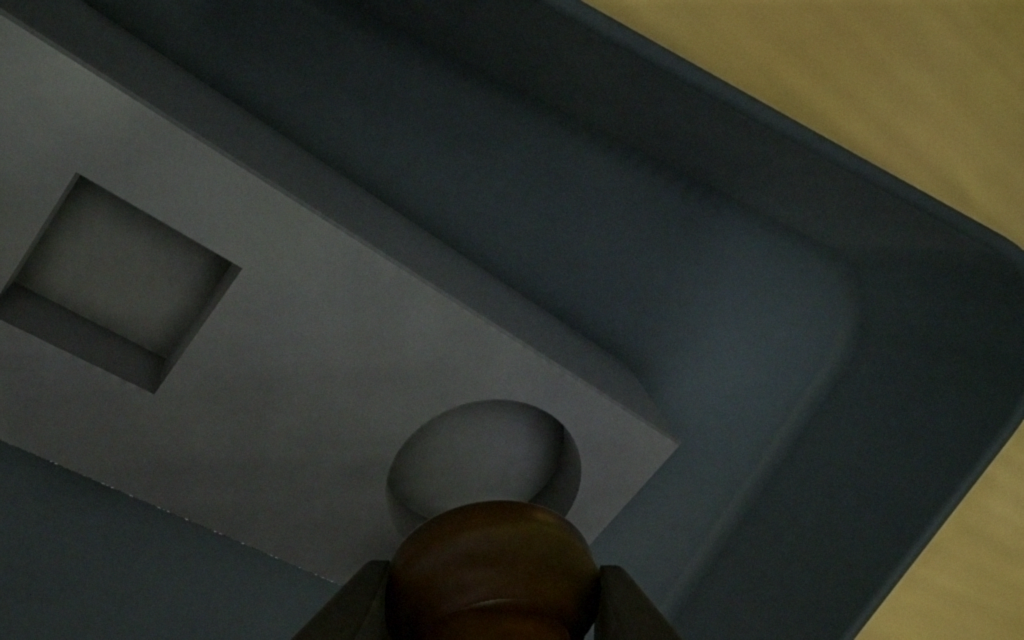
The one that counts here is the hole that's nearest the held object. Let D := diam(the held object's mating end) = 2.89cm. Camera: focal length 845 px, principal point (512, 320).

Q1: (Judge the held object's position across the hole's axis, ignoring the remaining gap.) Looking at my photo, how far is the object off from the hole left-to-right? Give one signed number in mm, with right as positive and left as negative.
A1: -3 mm

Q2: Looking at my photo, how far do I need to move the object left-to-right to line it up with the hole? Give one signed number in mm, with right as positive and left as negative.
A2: +3 mm

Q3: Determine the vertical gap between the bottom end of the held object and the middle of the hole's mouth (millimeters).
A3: 19 mm

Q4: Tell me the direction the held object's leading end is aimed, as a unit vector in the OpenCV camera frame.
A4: [-0.12, -0.55, 0.83]

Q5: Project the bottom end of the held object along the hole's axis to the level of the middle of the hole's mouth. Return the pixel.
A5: (467, 488)

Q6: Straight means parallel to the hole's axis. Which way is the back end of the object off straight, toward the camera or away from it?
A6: Away from the camera, by 6°.

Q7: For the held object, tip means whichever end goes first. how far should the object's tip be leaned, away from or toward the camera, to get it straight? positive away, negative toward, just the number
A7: +6°

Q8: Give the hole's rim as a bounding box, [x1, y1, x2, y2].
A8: [385, 399, 580, 564]

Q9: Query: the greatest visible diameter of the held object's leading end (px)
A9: 207 px

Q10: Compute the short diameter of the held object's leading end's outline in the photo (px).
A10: 138 px

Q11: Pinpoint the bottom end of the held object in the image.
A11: (489, 571)

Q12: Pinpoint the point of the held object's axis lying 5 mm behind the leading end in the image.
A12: (493, 601)

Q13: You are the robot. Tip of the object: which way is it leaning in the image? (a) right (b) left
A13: a

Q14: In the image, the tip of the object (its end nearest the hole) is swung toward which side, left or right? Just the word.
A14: right

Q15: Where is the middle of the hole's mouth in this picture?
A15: (485, 485)

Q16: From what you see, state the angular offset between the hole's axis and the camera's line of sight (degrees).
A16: 38°
